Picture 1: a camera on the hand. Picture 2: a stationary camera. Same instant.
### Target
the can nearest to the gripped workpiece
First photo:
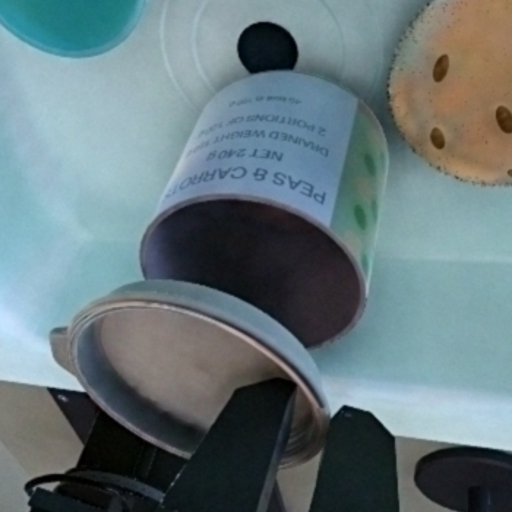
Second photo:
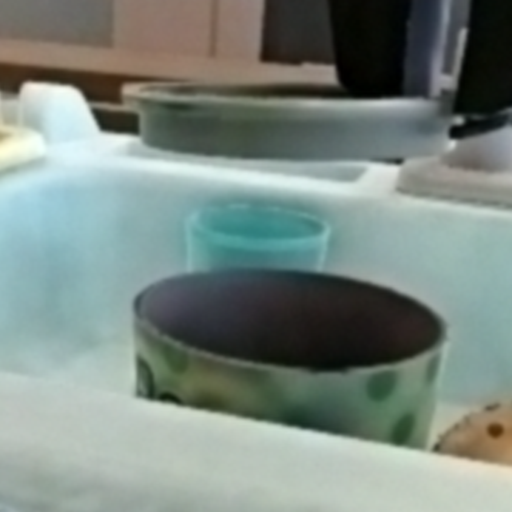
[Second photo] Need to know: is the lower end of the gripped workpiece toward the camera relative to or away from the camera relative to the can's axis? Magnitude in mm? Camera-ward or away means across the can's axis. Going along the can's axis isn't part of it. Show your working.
The second photo: leading end at (295, 143), can at (289, 311)
The first photo: leading end at (203, 365), can at (248, 283)
Let g be the gap along the axis, d the offset away from the second photo's camera, and s the offset to the right in the second photo
s ≈ -2.3 mm
In the second photo it looks 31.3 mm out along the axis: 0.95 g + 0.32 d = 31.3
In the first photo it looks 22.1 mm out along the axis: 0.77 g - 0.55 d - 0.33 s = 22.1
Solving: g = 31.3 mm, d = 5.0 mm
Answer: away, 5.0 mm
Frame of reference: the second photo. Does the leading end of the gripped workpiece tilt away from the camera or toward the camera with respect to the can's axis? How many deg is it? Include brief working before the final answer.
If it were straight, the gripped workpiece would be seen about 81° from end-on
It's seen about 85° from end-on
Its tail end leans 85 - 81 = 4° away from the camera, so its leading end points toward the camera
Answer: toward, 4°
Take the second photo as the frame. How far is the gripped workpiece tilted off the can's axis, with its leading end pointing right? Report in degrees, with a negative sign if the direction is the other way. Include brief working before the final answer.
Leading end at (295, 143)
10 mm back along its center line: (298, 85)
If it were straight, that would be at (301, 85)
The difference has a component of 2.9 px left
At about 5.45 px/mm, that's 2.9 / 5.45 = 0.5 mm
Its tail end leans asin(0.5 / 10) = 3° that way, so its leading end points right
Answer: 3
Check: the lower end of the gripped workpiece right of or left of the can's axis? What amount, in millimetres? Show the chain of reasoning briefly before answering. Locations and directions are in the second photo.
Leading end at (295, 143), can at (289, 311)
Gap along the axis ≈ 31.4 mm
Pushed straight in, it lands at (279, 303)
Its miss has a component of 11.2 px left
Scale that way ≈ 4.94 px/mm
Offset = 11.2 / 4.94 = 2.3 mm
Answer: left, 2.3 mm
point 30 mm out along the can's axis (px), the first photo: (220, 373)
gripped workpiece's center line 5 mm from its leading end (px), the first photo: (196, 381)
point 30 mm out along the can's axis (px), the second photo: (306, 156)
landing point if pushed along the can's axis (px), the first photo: (234, 272)
